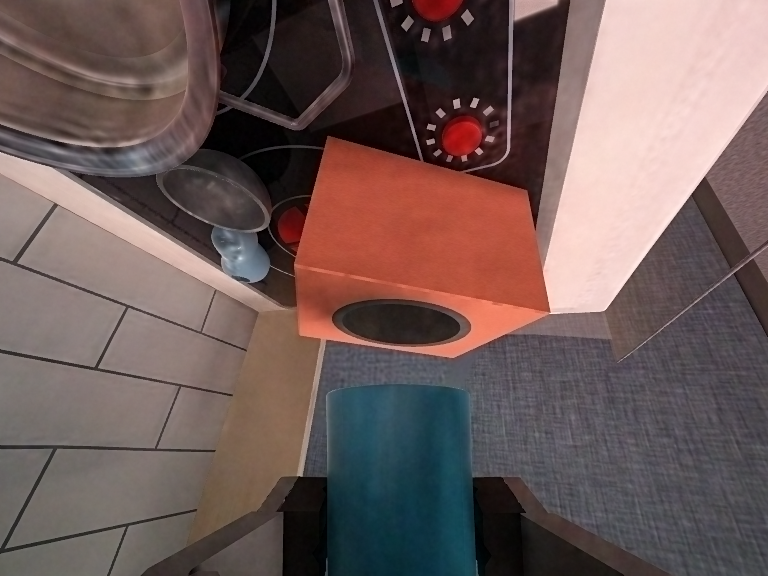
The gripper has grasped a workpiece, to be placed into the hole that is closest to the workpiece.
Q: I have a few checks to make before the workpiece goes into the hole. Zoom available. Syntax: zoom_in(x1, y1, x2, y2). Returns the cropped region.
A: zoom_in(160, 126, 610, 576)
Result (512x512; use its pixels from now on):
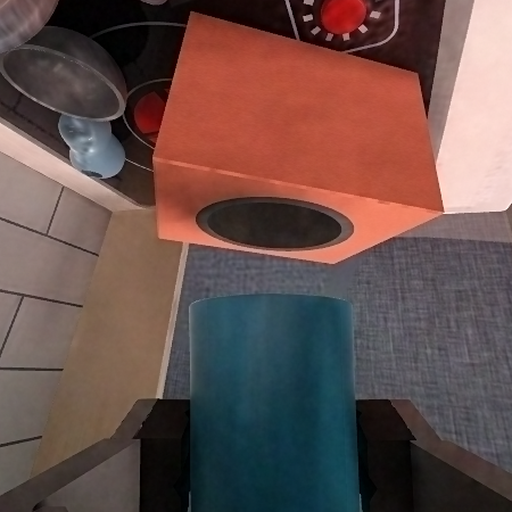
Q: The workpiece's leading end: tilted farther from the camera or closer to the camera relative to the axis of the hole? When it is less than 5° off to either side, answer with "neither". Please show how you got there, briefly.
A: Leading end at [270, 306]
30 mm back along its center line: [273, 449]
If it were straight, that would be at [261, 447]
The difference has a component of 0.6 px closer to the camera
At about 1.19 px/mm, that's 0.6 / 1.19 = 0.5 mm
Its tail end leans asin(0.5 / 30) = 1° that way, so its leading end points farther from the camera
Final answer: neither
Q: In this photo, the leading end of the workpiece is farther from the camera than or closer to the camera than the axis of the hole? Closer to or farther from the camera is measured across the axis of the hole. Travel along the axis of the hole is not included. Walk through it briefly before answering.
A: Leading end at [270, 306], hole at [273, 229]
Gap along the axis ≈ 25.4 mm
Pushed straight in, it lands at [275, 217]
Its miss has a component of 11.7 px closer to the camera
Scale that way ≈ 1.09 px/mm
Offset = 11.7 / 1.09 = 10.7 mm
Final answer: Closer
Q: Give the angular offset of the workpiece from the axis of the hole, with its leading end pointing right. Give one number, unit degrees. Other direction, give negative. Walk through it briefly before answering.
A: Leading end at [270, 306]
30 mm back along its center line: [273, 449]
If it were straight, that would be at [261, 447]
The difference has a component of 11.2 px right
At about 4.47 px/mm, that's 11.2 / 4.47 = 2.5 mm
Its tail end leans asin(2.5 / 30) = 5° that way, so its leading end points left
Final answer: -5
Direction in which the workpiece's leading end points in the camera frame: [0.00, -0.88, 0.47]
